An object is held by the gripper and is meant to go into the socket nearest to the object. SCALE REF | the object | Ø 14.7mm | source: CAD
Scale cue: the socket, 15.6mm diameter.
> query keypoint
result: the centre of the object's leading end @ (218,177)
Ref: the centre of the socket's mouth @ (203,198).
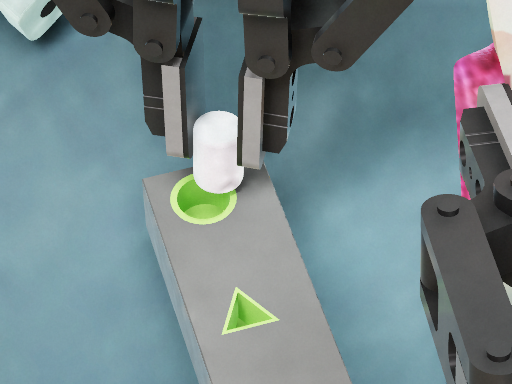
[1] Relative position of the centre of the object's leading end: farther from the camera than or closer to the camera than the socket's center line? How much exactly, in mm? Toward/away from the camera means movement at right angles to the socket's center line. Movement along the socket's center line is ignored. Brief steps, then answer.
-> Leading end at (218,177), socket at (203,198)
Gap along the axis ≈ 2.0 mm
Pushed straight in, it lands at (218,181)
Its miss has a component of 15.9 px farther from the camera
Scale that way ≈ 2.63 px/mm
Offset = 15.9 / 2.63 = 6.0 mm
=> farther, 6.0 mm

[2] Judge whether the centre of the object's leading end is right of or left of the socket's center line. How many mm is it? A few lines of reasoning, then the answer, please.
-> Leading end at (218,177), socket at (203,198)
Gap along the axis ≈ 2.0 mm
Pushed straight in, it lands at (218,181)
Its miss has a component of 15.8 px right
Scale that way ≈ 3.38 px/mm
Offset = 15.8 / 3.38 = 4.7 mm
=> right, 4.7 mm

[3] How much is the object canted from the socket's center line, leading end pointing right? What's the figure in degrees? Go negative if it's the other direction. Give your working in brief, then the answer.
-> Leading end at (218,177)
20 mm back along its center line: (218,129)
If it were straight, that would be at (216,133)
The difference has a component of 2.2 px right
At about 3.47 px/mm, that's 2.2 / 3.47 = 0.6 mm
Its tail end leans asin(0.6 / 20) = 2° that way, so its leading end points left
=> -2

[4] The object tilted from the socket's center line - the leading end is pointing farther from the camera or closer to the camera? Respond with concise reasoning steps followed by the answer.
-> Leading end at (218,177)
20 mm back along its center line: (218,129)
If it were straight, that would be at (216,133)
The difference has a component of 3.7 px farther from the camera
At about 2.64 px/mm, that's 3.7 / 2.64 = 1.4 mm
Its tail end leans asin(1.4 / 20) = 4° that way, so its leading end points closer to the camera
=> closer

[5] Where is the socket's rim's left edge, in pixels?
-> (176,199)

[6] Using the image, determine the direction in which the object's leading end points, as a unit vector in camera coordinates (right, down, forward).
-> [-0.02, 0.68, 0.73]

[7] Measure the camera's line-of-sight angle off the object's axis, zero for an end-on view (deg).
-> 43 degrees

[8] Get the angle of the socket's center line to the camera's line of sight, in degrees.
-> 39 degrees

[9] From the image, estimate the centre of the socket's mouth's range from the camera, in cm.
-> 53.4 cm

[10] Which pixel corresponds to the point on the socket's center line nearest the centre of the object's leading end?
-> (203,193)
